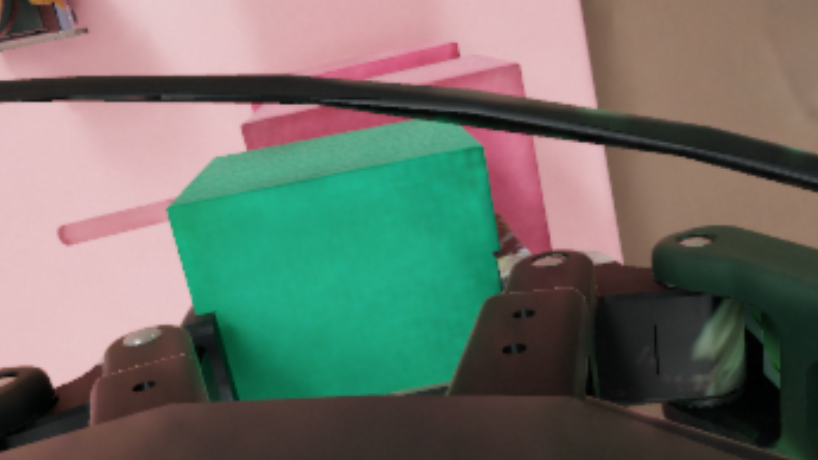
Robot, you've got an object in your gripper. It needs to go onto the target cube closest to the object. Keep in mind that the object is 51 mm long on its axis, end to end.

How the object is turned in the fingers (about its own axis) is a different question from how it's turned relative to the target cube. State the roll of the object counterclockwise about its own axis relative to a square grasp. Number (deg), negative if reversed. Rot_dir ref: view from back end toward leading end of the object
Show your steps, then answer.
Across its leading end, its midline runs from [240, 268] to [467, 224]
Square in the fingers, that would run from [241, 270] to [466, 222]
So it's rolled about 1° clockwise
Answer: -1

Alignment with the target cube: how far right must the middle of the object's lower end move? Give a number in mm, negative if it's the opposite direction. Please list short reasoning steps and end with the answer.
Leading end at [354, 246], target cube at [411, 232]
Gap along the axis ≈ 3.3 mm
Pushed straight on, it lands at [354, 242]
Its miss has a component of 56.9 px left
Scale that way ≈ 4.59 px/mm
Offset = 56.9 / 4.59 = 12.4 mm
Answer: 12.4

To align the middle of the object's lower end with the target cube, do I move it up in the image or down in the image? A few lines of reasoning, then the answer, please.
Leading end at [354, 246], target cube at [411, 232]
Gap along the axis ≈ 3.3 mm
Pushed straight on, it lands at [354, 242]
Its miss has a component of 9.6 px down in the image
Scale that way ≈ 4.46 px/mm
Offset = 9.6 / 4.46 = 2.2 mm
Answer: Up

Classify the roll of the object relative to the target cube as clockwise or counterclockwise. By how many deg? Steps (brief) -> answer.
Across its leading end, its midline runs from [240, 268] to [467, 224]
Matched to the target cube, that would run from [241, 272] to [466, 221]
So it's rolled about 2° clockwise
Answer: Clockwise, 2°
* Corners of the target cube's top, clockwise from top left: [238, 124], [521, 61], [566, 329], [310, 387]
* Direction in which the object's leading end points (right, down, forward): [-0.09, -0.29, 0.95]
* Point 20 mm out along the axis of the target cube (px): [417, 255]
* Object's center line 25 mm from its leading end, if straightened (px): [354, 279]
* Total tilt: 1°
